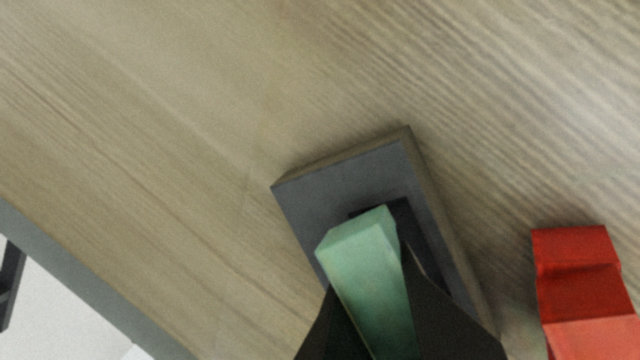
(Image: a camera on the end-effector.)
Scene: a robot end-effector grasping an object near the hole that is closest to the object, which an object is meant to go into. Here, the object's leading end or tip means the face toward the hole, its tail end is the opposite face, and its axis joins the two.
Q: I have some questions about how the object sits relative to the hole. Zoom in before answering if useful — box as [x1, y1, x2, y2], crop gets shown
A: [300, 80, 580, 360]
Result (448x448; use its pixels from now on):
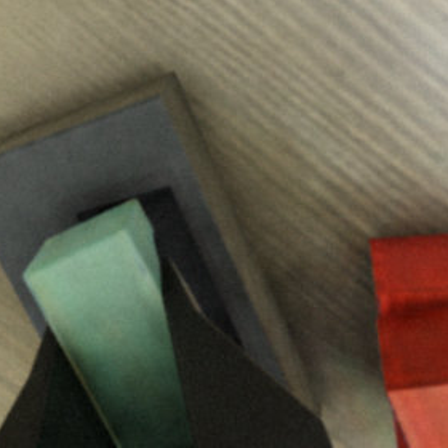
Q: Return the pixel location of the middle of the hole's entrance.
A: (162,288)
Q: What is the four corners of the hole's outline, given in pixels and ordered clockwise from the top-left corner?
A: (75,213), (169,185), (250,363), (156,378)
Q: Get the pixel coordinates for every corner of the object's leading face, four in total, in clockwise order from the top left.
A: (45,239), (136,196), (237,383), (144,417)
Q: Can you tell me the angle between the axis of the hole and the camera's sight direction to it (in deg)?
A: 35°
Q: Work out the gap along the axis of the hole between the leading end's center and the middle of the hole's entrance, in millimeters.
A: 12.8 mm
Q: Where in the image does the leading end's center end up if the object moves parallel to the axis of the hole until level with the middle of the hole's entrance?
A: (149,286)
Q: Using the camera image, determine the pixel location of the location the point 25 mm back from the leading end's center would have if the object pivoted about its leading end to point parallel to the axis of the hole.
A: (119,366)
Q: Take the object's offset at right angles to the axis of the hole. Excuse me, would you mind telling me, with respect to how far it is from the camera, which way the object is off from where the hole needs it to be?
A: Too far from the camera
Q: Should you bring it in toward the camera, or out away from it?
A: In toward the camera
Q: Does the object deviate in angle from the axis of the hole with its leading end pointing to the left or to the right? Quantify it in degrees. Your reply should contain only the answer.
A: left, 3°
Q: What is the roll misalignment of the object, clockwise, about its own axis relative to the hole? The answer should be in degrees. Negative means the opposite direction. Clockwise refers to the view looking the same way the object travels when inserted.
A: -6
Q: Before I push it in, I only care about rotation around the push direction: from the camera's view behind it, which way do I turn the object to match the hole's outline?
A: Clockwise
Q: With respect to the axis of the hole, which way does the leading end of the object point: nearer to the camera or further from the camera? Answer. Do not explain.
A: further
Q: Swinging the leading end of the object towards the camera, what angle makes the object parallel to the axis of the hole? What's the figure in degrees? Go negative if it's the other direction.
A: +13
